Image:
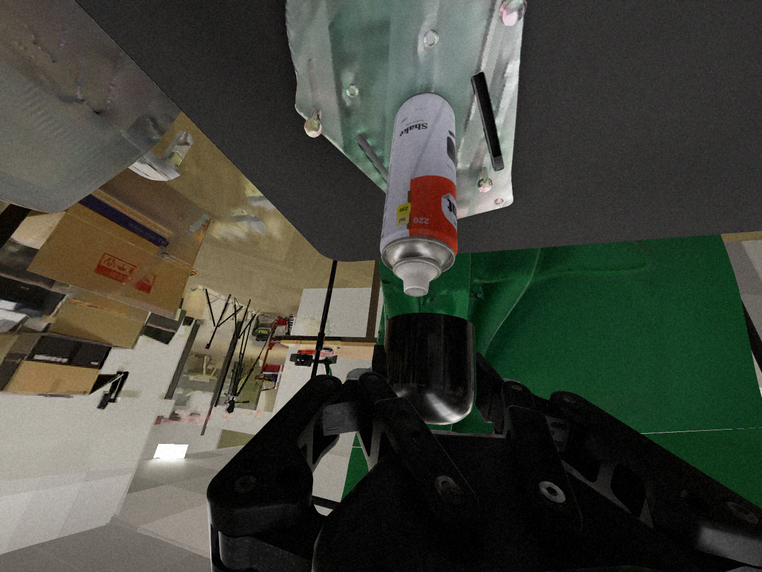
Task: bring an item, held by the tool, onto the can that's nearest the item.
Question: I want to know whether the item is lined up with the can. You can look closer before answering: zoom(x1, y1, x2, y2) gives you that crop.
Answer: zoom(360, 270, 530, 440)
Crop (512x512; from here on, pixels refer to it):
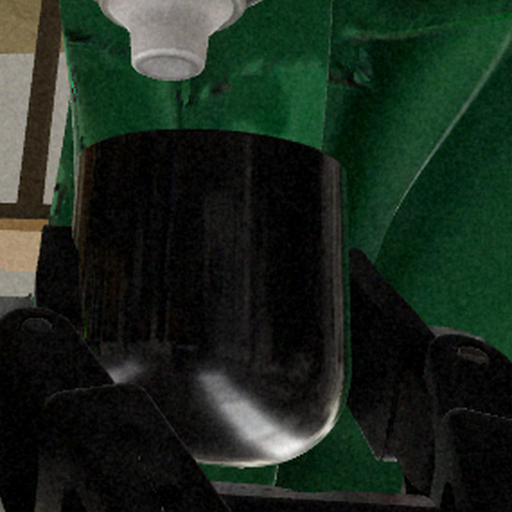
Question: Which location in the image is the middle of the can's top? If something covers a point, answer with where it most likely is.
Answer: (167, 68)
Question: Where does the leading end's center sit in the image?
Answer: (207, 171)
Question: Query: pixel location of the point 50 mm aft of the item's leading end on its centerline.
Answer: (200, 443)
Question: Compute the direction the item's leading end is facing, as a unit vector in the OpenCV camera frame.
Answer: [0.10, -0.91, 0.41]
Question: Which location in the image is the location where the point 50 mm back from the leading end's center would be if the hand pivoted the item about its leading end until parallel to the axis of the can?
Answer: (200, 443)
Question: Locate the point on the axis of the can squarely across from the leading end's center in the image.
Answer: (162, 165)
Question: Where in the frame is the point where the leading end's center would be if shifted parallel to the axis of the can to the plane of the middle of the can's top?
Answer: (210, 74)
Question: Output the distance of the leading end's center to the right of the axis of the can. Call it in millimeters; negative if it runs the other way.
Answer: 9.1
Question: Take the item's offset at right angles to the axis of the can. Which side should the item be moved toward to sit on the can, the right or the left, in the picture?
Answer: left
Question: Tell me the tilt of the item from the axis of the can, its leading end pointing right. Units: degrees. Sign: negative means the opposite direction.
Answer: 0
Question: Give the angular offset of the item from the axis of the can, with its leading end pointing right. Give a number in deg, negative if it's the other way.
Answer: 0
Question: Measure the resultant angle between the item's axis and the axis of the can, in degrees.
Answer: 0°
